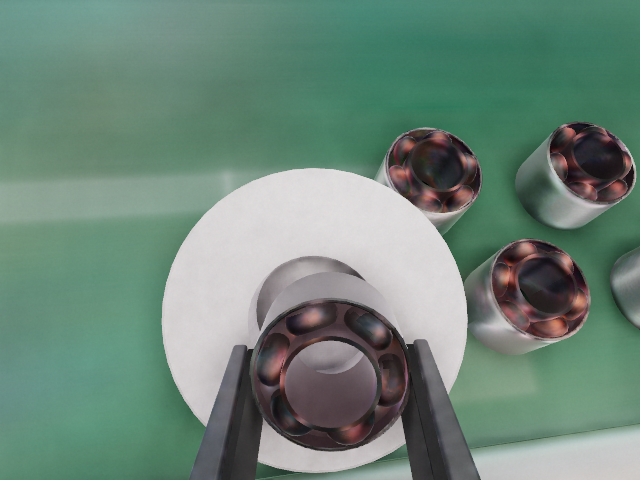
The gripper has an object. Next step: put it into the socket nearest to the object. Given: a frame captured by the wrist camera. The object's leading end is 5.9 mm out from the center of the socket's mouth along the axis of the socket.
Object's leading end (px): (330, 337)
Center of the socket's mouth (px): (313, 321)
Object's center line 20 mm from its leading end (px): (330, 360)
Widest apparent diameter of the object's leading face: 135 px
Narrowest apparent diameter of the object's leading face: 128 px
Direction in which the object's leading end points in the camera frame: [0.02, -0.16, 0.99]
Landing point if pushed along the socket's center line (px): (330, 333)
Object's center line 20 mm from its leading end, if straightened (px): (330, 351)
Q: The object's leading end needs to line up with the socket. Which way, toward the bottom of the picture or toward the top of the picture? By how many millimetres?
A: 4.1 mm up
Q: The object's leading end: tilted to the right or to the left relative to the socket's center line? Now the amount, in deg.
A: 0°
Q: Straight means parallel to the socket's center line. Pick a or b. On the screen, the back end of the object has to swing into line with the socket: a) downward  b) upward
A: b
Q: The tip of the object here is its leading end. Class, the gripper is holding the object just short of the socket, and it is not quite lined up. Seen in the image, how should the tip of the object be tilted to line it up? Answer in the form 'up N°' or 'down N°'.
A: down 8°
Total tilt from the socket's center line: 8°
